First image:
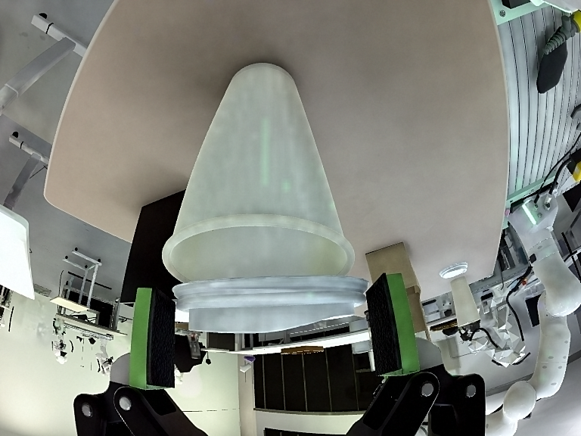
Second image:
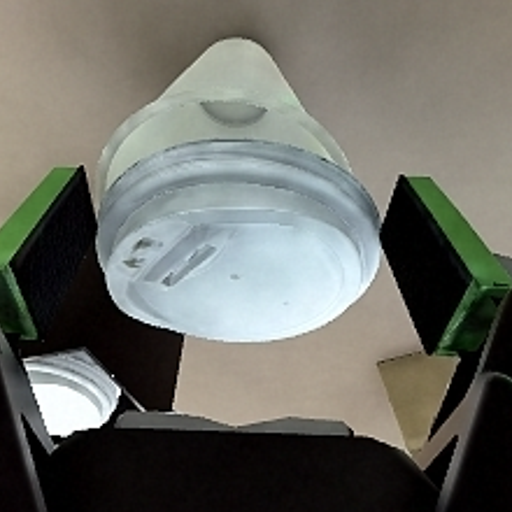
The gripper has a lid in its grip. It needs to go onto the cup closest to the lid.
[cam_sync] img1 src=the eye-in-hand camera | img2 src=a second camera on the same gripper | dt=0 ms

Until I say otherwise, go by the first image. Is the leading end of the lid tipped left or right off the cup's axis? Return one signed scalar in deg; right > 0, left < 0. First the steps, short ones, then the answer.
Leading end at (270, 294)
10 mm back along its center line: (271, 315)
If it were straight, that would be at (271, 314)
The difference has a component of 0.3 px right
At about 2.13 px/mm, that's 0.3 / 2.13 = 0.1 mm
Its back end leans asin(0.1 / 10) = 1° that way, so its leading end points left
Final answer: -1

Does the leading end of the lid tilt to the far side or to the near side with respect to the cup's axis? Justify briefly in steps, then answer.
If it were straight, the lid would be seen about 73° from end-on
It's seen about 83° from end-on
Its back end leans 83 - 73 = 10° to the far side, so its leading end points to the near side
Final answer: near side

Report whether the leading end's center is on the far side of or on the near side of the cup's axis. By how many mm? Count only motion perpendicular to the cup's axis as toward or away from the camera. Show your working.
The first image: leading end at (270, 294), cup at (258, 274)
The second image: leading end at (236, 251), cup at (222, 218)
Let g be the gap along the axis, d the offset away from the first image's camera, and s the offset to the right in the first image
s ≈ 5.5 mm
In the first image it looks 9.8 mm out along the axis: 0.93 g + 0.37 d - 0.01 s = 9.8
In the second image it looks 10.6 mm out along the axis: 0.61 g + 0.79 d - 0.01 s = 10.6
Solving: g = 7.6 mm, d = 7.7 mm
Final answer: far side, 7.7 mm

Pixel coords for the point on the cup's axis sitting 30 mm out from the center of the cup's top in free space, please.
(260, 338)

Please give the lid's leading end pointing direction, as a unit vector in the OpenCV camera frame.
[-0.06, -0.91, 0.41]

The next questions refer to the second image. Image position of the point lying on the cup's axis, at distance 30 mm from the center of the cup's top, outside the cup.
(216, 285)

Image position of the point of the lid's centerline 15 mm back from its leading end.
(234, 290)

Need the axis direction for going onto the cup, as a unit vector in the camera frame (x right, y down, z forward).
[0.06, -0.54, 0.84]

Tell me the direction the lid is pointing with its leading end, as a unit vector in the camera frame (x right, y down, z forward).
[0.05, -0.68, 0.73]

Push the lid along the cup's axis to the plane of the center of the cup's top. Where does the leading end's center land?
(236, 236)

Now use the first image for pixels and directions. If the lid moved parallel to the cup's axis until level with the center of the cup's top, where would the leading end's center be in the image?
(270, 279)
